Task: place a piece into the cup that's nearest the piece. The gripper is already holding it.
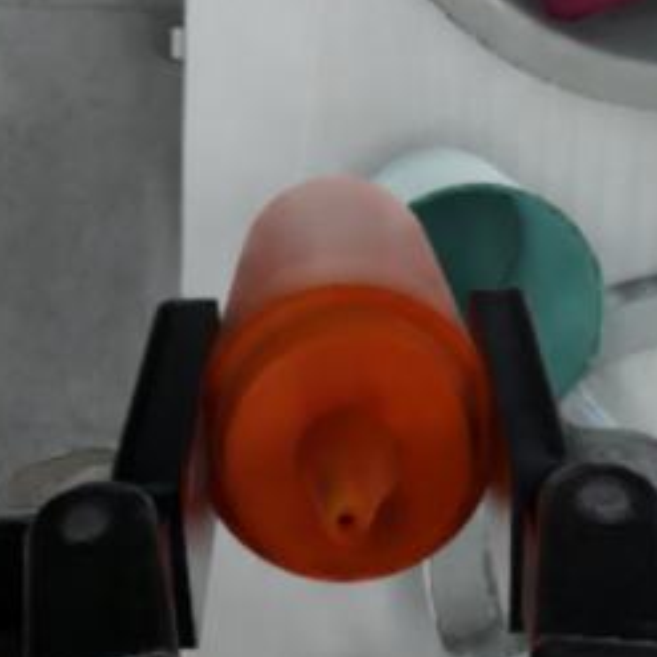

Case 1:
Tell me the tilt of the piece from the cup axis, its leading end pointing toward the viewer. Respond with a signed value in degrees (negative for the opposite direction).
-1

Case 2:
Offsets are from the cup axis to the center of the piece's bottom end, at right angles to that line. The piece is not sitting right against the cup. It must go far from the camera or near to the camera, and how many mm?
Far from the camera, by 15.9 mm.

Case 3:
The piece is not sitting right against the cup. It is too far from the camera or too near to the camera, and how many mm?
Too near to the camera, by 15.9 mm.

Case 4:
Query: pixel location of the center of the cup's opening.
[477, 312]

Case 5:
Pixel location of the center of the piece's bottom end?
[336, 269]

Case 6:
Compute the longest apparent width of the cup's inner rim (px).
249 px

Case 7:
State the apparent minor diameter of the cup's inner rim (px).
238 px

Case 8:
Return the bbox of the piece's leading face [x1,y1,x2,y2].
[240, 174, 431, 361]

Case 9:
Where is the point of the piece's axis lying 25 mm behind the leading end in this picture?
[338, 304]

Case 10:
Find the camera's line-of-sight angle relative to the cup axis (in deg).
18°

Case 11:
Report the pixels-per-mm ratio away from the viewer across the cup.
5.3

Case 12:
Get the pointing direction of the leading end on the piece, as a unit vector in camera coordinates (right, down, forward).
[-0.06, -0.14, 0.99]

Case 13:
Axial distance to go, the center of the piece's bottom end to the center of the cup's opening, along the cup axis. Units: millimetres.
1.9 mm

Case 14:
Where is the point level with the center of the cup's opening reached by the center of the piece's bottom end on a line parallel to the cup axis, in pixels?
[336, 266]

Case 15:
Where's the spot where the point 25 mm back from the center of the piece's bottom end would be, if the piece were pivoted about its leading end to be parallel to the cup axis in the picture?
[340, 308]
